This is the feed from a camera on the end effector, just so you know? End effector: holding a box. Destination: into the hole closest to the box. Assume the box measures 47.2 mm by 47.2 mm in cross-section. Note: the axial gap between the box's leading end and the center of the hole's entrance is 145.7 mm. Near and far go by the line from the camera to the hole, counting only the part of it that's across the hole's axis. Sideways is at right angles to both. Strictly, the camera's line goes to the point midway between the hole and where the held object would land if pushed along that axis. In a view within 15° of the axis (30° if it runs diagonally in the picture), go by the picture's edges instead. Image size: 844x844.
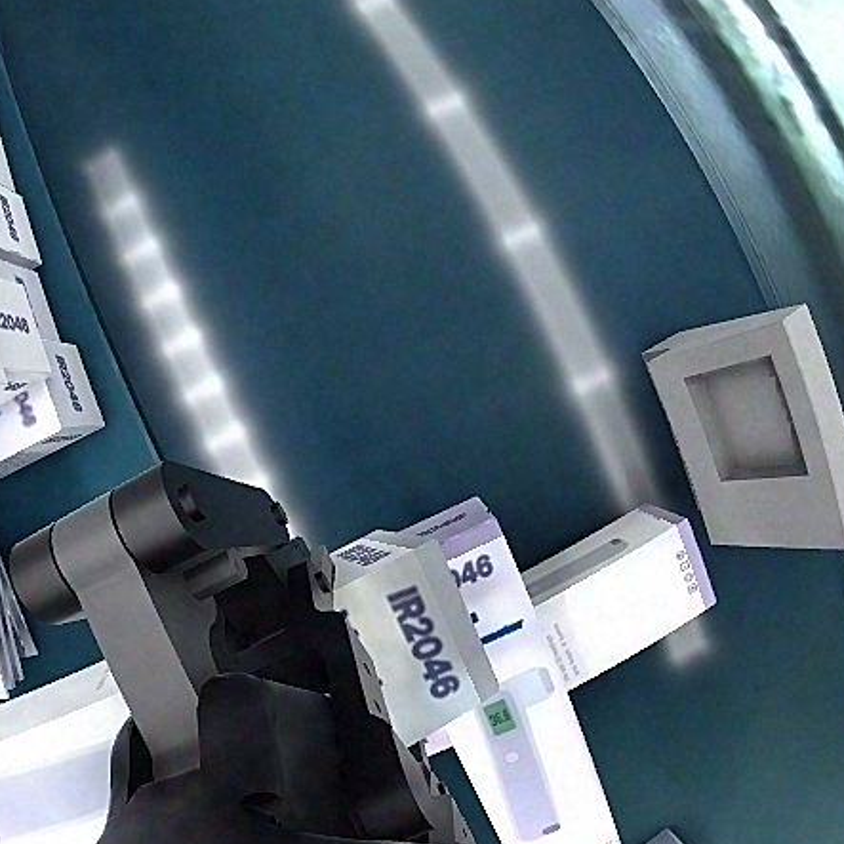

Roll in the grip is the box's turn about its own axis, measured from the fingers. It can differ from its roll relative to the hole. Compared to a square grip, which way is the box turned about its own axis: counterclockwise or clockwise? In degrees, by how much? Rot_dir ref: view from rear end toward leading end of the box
counterclockwise, 2.1 degrees
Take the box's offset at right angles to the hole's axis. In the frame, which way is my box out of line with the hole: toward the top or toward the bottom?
top
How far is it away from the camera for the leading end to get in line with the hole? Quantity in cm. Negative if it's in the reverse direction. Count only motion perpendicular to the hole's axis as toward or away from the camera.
-0.29
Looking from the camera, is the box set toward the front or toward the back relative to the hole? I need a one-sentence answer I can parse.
It is set toward the back.
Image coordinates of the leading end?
[436, 603]
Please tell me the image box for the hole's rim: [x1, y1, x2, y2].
[683, 354, 808, 481]
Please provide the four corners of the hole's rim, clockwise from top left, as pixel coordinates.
[683, 378], [770, 354], [808, 475], [720, 481]
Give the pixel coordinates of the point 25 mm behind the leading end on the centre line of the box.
[362, 644]
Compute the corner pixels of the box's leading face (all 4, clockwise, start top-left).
[379, 528], [436, 536], [502, 689], [435, 651]
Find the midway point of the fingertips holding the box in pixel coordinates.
[338, 650]
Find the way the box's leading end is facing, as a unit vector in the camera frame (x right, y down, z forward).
[0.88, -0.41, 0.23]
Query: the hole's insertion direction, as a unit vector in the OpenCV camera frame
[0.88, -0.41, 0.22]
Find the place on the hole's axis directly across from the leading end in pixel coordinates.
[453, 626]
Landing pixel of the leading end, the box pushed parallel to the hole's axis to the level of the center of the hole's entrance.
[728, 409]
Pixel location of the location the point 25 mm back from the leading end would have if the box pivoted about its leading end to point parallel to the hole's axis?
[362, 644]
